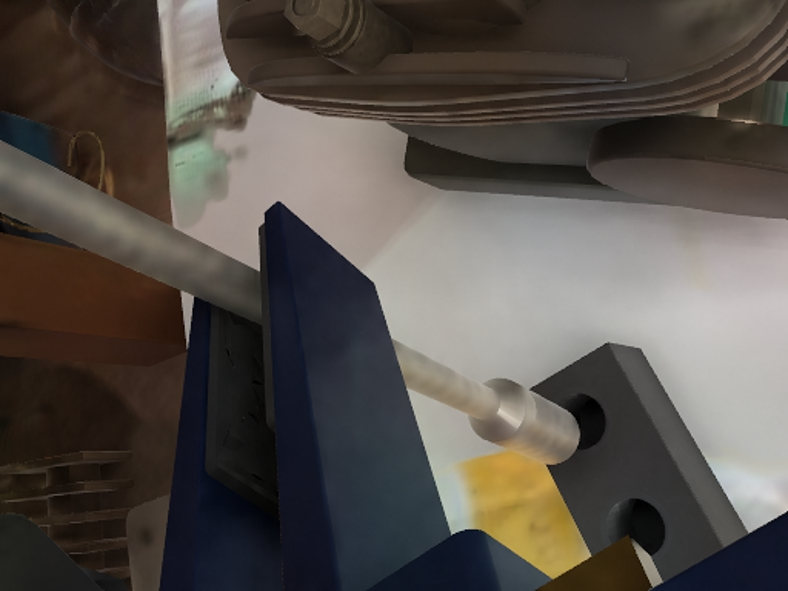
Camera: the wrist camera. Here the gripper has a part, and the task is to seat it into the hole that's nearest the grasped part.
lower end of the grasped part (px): (552, 435)
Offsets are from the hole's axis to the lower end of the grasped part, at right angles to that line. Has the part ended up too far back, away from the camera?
No
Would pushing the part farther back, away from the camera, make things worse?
No
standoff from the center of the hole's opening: 30.1 mm
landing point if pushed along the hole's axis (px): (588, 432)
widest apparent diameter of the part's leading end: 58 px
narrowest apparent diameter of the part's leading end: 53 px
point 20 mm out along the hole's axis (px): (554, 422)
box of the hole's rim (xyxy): [551, 393, 605, 450]
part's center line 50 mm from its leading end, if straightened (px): (473, 442)
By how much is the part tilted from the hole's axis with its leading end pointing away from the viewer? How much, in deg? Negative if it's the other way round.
-1
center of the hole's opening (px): (578, 421)
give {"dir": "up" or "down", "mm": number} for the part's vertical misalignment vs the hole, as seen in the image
{"dir": "down", "mm": 3.7}
